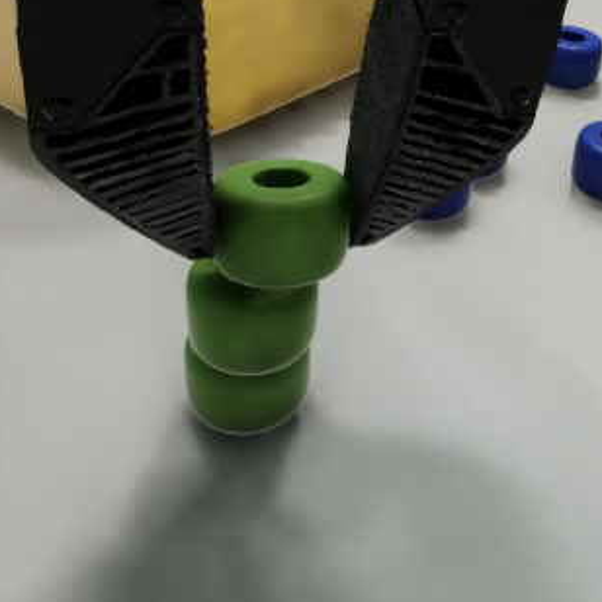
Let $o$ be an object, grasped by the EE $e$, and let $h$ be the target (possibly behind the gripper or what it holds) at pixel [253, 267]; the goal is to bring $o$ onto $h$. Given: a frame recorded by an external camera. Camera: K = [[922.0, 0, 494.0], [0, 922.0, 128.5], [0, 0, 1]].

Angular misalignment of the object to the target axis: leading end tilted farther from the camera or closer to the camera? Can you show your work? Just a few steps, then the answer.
Leading end at (281, 262)
10 mm back along its center line: (281, 218)
If it were straight, that would be at (281, 223)
The difference has a component of 5.7 px farther from the camera
At about 2.8 px/mm, that's 5.7 / 2.8 = 2.0 mm
Its rear end leans asin(2.0 / 10) = 12° that way, so its leading end points closer to the camera
Answer: Closer

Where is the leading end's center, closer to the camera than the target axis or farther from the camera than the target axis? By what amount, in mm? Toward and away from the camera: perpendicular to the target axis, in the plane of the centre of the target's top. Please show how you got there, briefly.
Leading end at (281, 262), target at (253, 267)
Gap along the axis ≈ 3.6 mm
Pushed straight on, it lands at (281, 275)
Its miss has a component of 9.3 px closer to the camera
Scale that way ≈ 2.93 px/mm
Offset = 9.3 / 2.93 = 3.2 mm
Answer: Closer, 3.2 mm
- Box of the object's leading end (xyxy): [215, 236, 345, 292]
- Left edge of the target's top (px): (188, 269)
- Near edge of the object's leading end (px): (282, 292)
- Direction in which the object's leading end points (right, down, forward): [-0.07, 0.95, 0.30]
